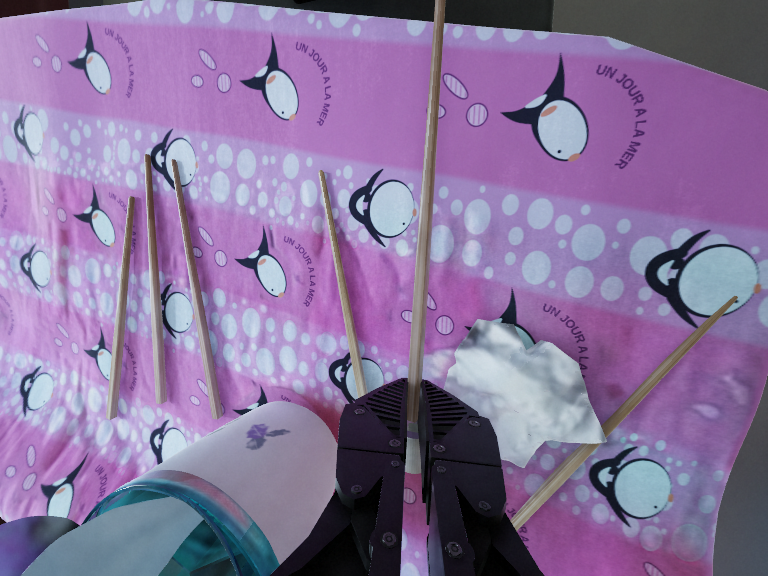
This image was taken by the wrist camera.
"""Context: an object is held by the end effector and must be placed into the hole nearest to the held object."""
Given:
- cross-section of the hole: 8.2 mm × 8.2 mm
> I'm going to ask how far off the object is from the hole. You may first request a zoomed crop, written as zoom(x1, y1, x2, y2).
zoom(370, 360, 470, 460)
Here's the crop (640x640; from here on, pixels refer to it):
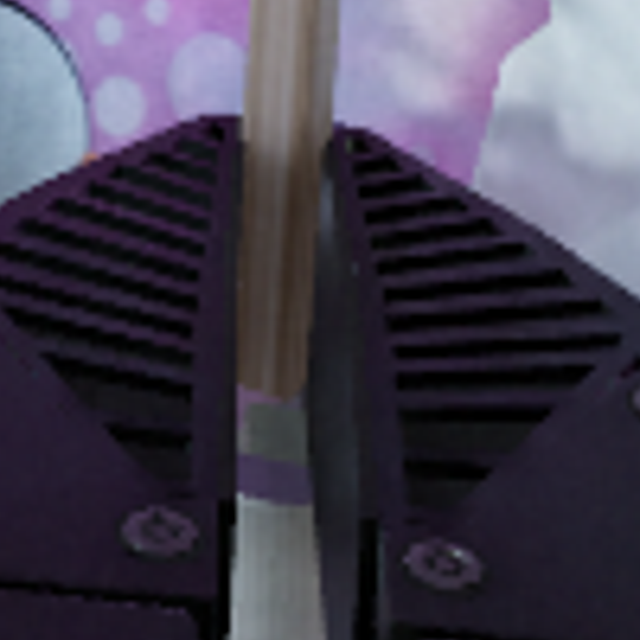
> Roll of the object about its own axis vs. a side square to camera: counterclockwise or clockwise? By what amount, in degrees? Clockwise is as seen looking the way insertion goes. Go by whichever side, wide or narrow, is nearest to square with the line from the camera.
Hard to tell from this view: probably between 34 deg clockwise and 1 deg clockwise. A closer look or another angle would help.
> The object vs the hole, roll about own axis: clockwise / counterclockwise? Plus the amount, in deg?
Unclear from this view: somewhere between 28 deg clockwise and 5 deg counterclockwise. A closer look or another angle would help.
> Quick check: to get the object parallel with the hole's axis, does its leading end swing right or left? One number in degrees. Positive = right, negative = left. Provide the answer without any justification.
1
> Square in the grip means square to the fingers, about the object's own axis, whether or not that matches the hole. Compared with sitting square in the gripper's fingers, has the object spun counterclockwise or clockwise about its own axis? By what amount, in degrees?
Unclear from this view: probably between 53 deg clockwise and 20 deg clockwise. I'd look again from closer, or from another side.
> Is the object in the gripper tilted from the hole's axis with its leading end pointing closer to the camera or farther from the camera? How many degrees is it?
1 deg farther
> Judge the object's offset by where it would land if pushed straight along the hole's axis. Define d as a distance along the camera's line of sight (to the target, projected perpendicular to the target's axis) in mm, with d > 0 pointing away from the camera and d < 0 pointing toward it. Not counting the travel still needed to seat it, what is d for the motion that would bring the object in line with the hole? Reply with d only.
-2
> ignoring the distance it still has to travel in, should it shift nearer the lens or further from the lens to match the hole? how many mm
nearer the lens, 2 mm
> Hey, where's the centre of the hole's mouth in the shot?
(283, 433)
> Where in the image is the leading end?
(269, 392)
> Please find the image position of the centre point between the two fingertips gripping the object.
(275, 264)
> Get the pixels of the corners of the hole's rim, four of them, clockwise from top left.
(247, 400), (331, 415), (321, 468), (233, 451)
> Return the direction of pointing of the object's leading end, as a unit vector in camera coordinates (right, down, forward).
[-0.05, 0.99, 0.15]
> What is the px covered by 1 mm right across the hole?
10.7
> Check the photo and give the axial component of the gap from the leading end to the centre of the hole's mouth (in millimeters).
3
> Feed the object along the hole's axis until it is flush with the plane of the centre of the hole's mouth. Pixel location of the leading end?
(268, 420)
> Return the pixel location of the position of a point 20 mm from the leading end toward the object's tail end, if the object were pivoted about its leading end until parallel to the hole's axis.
(279, 195)
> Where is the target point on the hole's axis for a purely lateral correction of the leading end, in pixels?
(285, 404)
